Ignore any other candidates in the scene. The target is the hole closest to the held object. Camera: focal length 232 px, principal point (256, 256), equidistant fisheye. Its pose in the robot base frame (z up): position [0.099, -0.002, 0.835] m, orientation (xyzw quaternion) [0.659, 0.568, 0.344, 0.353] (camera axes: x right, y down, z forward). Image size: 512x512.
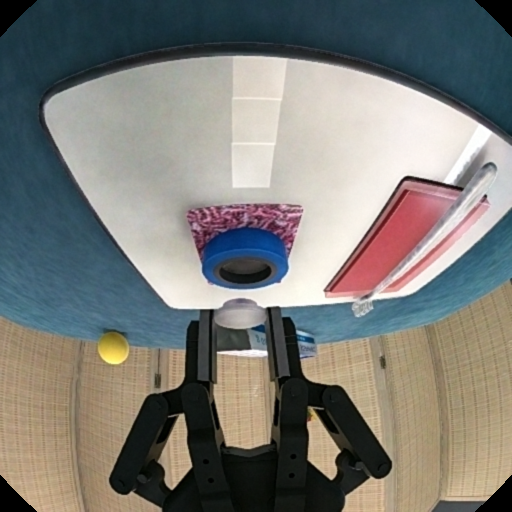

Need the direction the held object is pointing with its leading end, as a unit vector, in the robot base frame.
[0.10, -0.03, -0.99]

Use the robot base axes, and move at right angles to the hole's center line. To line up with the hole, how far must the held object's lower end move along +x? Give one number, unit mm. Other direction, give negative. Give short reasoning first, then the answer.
Move right ≈ 3.6 mm, along [0.16, 0.99, 0.00]
Move to the far side ≈ -3.0 mm, along [0.99, -0.16, 0.00]
x: 3.6 × 0.16 + -3.0 × 0.99 = -2.4 mm
Answer: -2.4

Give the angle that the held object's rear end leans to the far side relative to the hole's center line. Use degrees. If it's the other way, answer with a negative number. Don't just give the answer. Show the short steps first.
Leading end at (240, 305)
10 mm back along its center line: (240, 322)
If it were straight, that would be at (240, 323)
The difference has a component of 0.5 px to the near side
At about 0.46 px/mm, that's 0.5 / 0.46 = 1.1 mm
Its rear end leans asin(1.1 / 10) = 6° that way, so its leading end points to the far side
Answer: -6

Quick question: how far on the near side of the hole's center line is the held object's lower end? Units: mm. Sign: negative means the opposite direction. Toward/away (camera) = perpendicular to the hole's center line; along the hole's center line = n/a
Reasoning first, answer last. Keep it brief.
Leading end at (240, 305), hole at (245, 273)
Gap along the axis ≈ 18.8 mm
Pushed straight in, it lands at (239, 275)
Its miss has a component of 2.3 px to the far side
Scale that way ≈ 0.77 px/mm
Offset = 2.3 / 0.77 = 3.0 mm
Answer: -3.0

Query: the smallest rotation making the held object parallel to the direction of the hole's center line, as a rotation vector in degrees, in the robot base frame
[2, 6, 0]
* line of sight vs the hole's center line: 63 degrees
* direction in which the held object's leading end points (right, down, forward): [-0.07, -0.80, 0.60]
